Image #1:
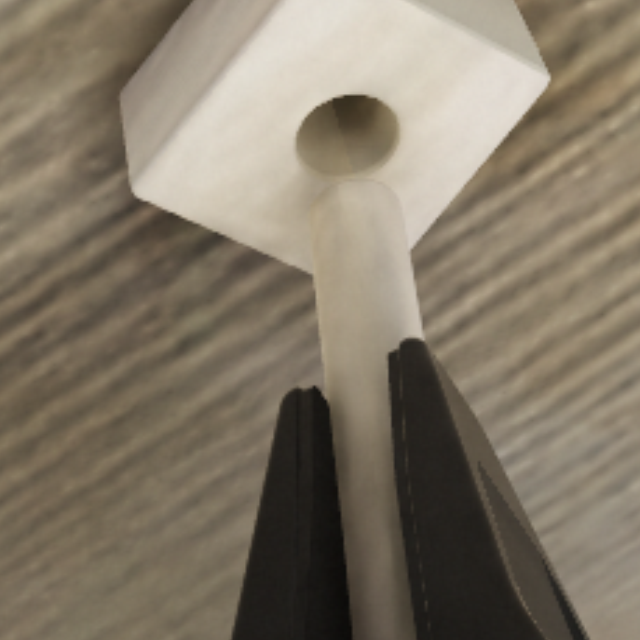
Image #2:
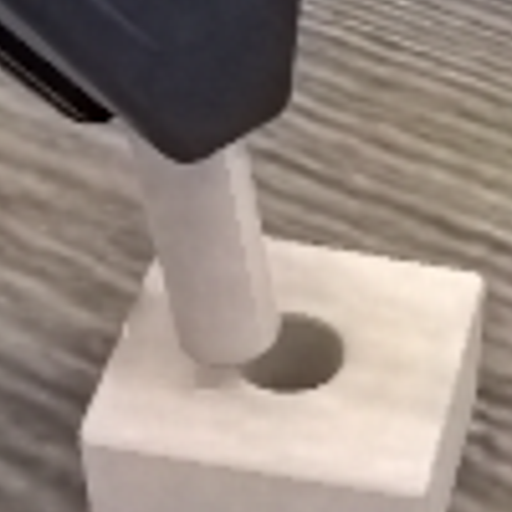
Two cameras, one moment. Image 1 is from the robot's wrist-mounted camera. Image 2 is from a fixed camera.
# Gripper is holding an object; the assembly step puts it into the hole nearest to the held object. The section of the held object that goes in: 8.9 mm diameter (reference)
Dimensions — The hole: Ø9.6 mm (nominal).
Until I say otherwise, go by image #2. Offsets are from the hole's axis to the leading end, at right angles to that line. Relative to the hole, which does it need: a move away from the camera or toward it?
away
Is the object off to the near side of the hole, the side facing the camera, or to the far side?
near
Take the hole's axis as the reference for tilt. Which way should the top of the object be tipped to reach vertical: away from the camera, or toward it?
toward
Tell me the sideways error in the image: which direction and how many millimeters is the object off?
Left, 5.0 mm
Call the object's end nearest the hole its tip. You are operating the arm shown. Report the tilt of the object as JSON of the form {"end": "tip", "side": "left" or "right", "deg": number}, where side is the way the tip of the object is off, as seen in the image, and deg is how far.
{"end": "tip", "side": "right", "deg": 7}
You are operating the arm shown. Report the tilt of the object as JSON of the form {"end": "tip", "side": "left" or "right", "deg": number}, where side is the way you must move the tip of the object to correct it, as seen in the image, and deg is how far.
{"end": "tip", "side": "left", "deg": 7}
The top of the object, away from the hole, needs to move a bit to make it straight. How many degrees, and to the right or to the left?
7° to the right
